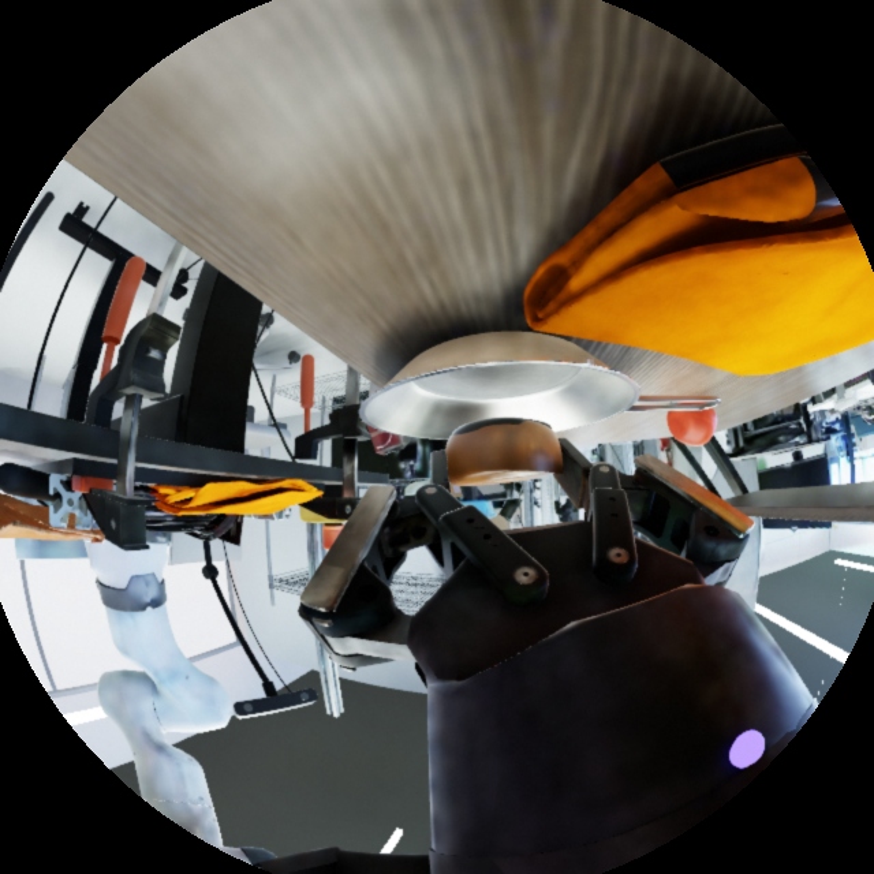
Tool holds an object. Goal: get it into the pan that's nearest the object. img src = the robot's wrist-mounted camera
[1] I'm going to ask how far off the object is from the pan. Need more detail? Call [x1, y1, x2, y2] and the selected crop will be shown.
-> [200, 190, 740, 730]
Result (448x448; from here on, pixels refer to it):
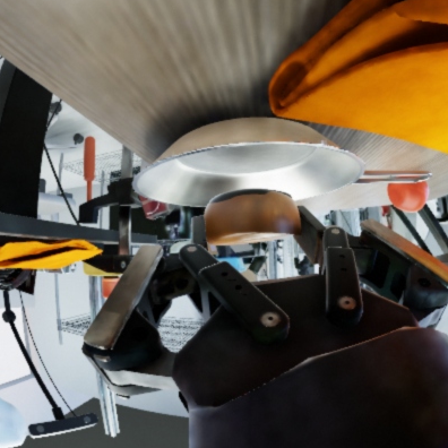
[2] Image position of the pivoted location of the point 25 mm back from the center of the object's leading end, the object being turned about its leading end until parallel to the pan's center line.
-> [252, 235]
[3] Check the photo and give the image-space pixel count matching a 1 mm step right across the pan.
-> 1.7
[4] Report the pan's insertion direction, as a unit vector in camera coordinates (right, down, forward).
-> [-0.04, -0.98, 0.18]
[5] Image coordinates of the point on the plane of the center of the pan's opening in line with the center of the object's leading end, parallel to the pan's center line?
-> [249, 190]
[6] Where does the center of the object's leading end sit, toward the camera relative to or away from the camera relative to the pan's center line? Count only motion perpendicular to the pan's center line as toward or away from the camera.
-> Away
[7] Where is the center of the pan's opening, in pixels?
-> [249, 187]
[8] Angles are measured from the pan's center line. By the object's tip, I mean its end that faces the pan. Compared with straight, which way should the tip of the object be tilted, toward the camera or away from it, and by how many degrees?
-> Toward the camera, 2°
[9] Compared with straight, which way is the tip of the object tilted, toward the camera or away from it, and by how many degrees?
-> Away from the camera, 2°
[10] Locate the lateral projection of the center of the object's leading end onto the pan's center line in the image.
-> [250, 192]
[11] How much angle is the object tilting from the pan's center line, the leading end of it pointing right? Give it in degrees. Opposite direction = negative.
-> -1
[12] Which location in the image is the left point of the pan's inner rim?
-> [146, 196]
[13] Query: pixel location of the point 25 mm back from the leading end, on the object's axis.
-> [253, 235]
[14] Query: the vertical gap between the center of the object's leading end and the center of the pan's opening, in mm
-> 3.2 mm
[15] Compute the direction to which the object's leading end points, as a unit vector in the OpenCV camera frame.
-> [-0.05, -0.98, 0.21]
